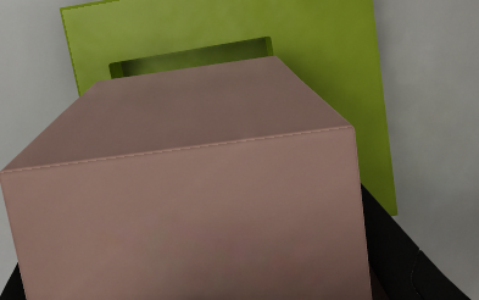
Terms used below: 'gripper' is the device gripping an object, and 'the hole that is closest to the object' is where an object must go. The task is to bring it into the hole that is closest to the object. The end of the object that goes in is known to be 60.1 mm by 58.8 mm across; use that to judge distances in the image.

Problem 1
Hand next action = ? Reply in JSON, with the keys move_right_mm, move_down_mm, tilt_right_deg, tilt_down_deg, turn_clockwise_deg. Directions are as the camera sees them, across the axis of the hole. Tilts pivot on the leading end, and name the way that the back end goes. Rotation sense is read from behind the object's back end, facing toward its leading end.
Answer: {"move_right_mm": 1.2, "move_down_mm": -1.5, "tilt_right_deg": -1, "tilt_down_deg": 1, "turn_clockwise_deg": -2}
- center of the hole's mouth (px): (203, 126)
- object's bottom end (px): (199, 153)
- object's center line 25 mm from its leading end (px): (200, 175)
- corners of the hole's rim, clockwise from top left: (108, 63), (271, 35), (294, 187), (139, 213)
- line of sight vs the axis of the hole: 14.1 degrees
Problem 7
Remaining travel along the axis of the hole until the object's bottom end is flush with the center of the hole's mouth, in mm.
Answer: Unclear when looking along the axis: about 19 to 45 mm. A look from the side would help.
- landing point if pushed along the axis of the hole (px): (200, 130)
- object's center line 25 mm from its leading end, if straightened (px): (198, 177)
